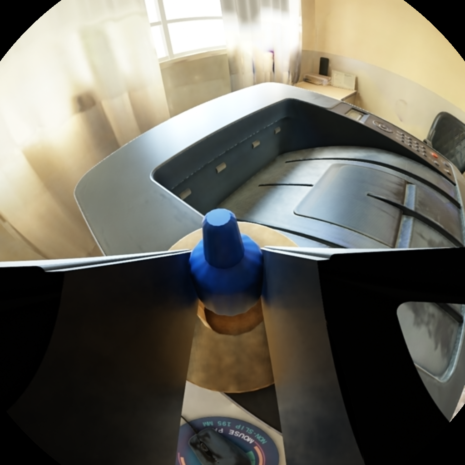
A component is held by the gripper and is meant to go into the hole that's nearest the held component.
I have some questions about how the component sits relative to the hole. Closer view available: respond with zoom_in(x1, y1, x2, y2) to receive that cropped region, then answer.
zoom_in(100, 170, 310, 380)
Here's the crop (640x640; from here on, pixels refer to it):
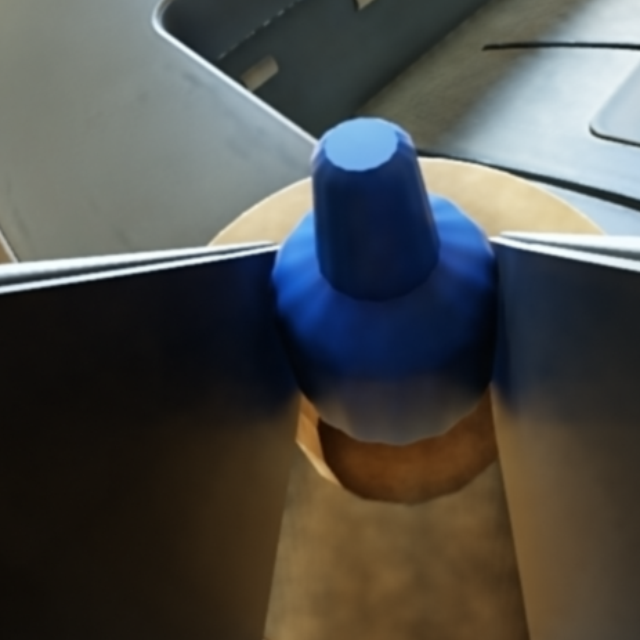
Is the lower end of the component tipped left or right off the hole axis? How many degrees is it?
Left, 2 degrees
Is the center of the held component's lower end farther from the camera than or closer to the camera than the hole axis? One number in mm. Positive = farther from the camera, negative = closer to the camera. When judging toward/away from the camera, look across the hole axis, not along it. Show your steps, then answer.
Lower end at [394, 347], hole at [401, 387]
Gap along the axis ≈ 6.5 mm
Pushed straight in, it lands at [399, 367]
Its miss has a component of 20.2 px farther from the camera
Scale that way ≈ 8.87 px/mm
Offset = 20.2 / 8.87 = 2.3 mm
So: 2.3
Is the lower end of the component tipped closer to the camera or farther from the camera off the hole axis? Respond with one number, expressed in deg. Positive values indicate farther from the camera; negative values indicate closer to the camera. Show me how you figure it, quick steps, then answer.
Lower end at [394, 347]
20 mm back along its center line: [373, 223]
If it were straight, that would be at [370, 247]
The difference has a component of 23.4 px farther from the camera
At about 12.39 px/mm, that's 23.4 / 12.39 = 1.9 mm
Its top leans asin(1.9 / 20) = 5° that way, so its lower end points closer to the camera
So: -5
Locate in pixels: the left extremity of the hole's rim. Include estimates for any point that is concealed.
[287, 414]
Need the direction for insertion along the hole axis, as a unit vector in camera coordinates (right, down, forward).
[0.07, 0.57, 0.82]
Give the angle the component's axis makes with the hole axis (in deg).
6 degrees
